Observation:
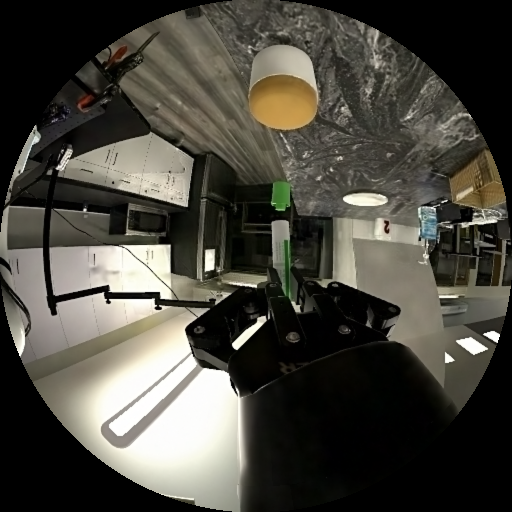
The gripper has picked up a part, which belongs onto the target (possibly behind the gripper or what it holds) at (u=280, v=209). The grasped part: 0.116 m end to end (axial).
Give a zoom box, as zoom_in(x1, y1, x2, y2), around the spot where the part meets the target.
zoom_in(230, 160, 330, 260)
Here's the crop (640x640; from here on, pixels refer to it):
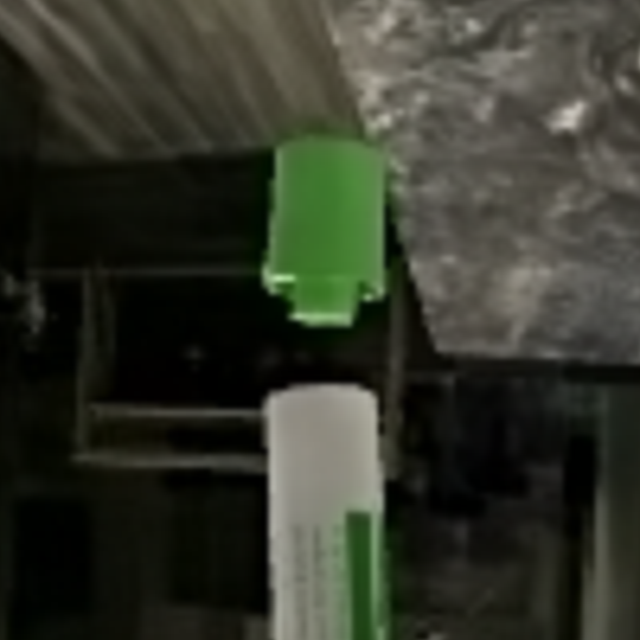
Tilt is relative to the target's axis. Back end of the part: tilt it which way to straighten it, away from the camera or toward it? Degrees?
Away from the camera, 7°
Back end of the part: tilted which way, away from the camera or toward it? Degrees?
Toward the camera, 7°
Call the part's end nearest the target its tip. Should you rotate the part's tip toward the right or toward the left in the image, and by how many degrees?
Toward the right, 6°
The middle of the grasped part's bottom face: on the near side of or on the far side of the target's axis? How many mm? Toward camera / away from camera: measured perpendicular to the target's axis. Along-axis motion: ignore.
Can't tell exactly from this view: somewhere between 16.0 mm to the near side and 6.0 mm to the far side. I'd look again from closer, or from another side.
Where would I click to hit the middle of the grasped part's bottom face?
[320, 397]
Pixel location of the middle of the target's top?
[322, 319]
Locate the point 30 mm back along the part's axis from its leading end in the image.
[329, 591]
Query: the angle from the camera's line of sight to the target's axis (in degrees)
79 deg
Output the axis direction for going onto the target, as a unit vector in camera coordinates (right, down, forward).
[0.06, -1.00, -0.07]
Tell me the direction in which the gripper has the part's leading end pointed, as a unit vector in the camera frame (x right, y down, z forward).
[-0.03, -1.00, 0.06]
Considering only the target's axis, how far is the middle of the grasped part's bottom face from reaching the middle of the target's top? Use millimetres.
11.8 mm
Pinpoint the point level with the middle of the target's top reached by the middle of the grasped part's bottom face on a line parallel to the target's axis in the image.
[324, 322]
